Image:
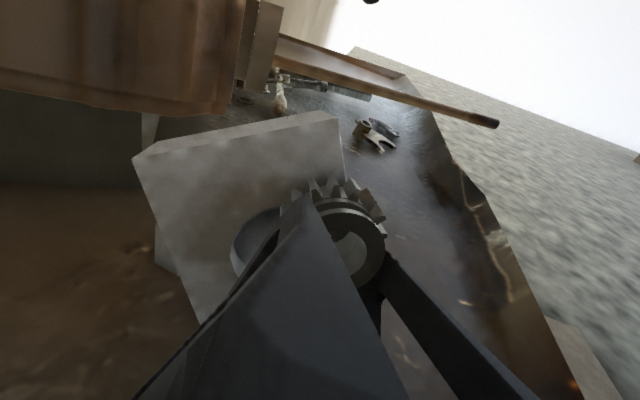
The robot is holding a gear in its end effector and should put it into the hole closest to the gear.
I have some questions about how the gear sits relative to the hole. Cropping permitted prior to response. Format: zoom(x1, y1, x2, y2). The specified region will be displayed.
zoom(180, 70, 490, 380)
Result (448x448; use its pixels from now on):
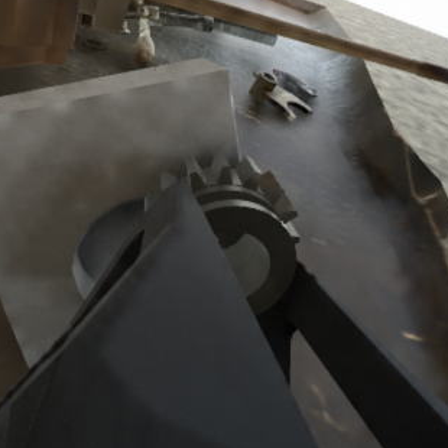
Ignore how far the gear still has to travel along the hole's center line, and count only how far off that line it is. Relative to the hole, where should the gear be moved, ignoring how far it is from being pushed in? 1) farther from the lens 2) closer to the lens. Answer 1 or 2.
1
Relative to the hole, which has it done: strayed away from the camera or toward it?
toward
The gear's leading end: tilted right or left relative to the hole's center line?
Right
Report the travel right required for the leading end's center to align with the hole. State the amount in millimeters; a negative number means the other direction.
-20.3
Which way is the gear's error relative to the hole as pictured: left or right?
Right
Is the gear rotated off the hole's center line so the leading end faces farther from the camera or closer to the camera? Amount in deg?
0 deg
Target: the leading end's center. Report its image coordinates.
(215, 221)
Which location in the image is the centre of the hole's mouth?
(148, 264)
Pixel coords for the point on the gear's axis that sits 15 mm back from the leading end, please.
(224, 251)
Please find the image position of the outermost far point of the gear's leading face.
(232, 279)
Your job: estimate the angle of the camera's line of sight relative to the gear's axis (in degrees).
29 deg
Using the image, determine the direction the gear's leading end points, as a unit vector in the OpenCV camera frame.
[-0.12, -0.39, 0.91]
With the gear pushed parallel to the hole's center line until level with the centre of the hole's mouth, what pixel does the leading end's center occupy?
(213, 217)
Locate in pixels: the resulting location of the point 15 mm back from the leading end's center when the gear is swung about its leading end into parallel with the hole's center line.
(229, 248)
